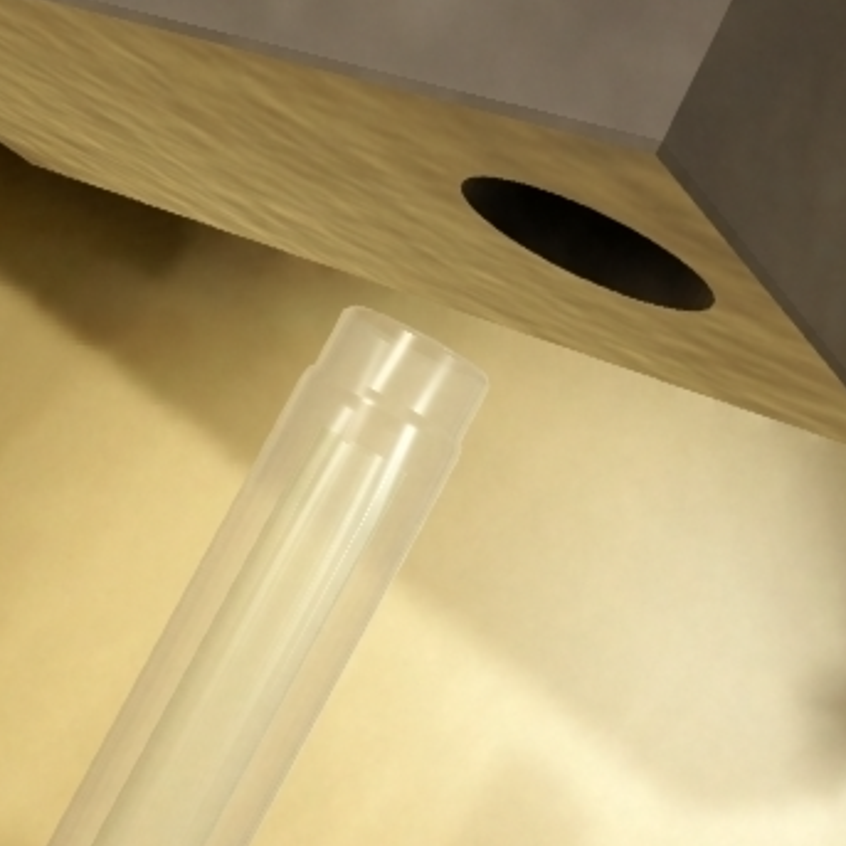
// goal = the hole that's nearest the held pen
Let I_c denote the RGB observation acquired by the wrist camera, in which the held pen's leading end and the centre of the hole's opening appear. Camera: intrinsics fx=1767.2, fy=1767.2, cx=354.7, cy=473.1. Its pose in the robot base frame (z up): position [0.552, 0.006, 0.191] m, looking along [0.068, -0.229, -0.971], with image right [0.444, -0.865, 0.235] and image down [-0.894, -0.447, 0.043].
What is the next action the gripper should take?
Move the held pen 0.61 cm right. Then guide it straight in.
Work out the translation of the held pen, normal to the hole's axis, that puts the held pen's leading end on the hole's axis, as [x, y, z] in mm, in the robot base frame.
[0.0, -6.1, 1.1]
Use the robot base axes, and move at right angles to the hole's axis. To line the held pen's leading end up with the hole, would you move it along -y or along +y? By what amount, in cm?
-y, 0.61 cm
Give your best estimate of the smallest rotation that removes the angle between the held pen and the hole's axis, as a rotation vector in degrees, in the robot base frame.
[0, 2, 2]
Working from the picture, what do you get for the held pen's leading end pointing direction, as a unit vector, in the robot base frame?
[1.00, -0.03, 0.03]
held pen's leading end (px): x=420, y=342
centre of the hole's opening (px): x=586, y=245
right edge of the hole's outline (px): x=711, y=307
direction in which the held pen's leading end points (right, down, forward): [0.47, -0.88, 0.04]
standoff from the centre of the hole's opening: 0.95 cm
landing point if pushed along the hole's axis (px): x=492, y=197
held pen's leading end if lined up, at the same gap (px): x=514, y=390
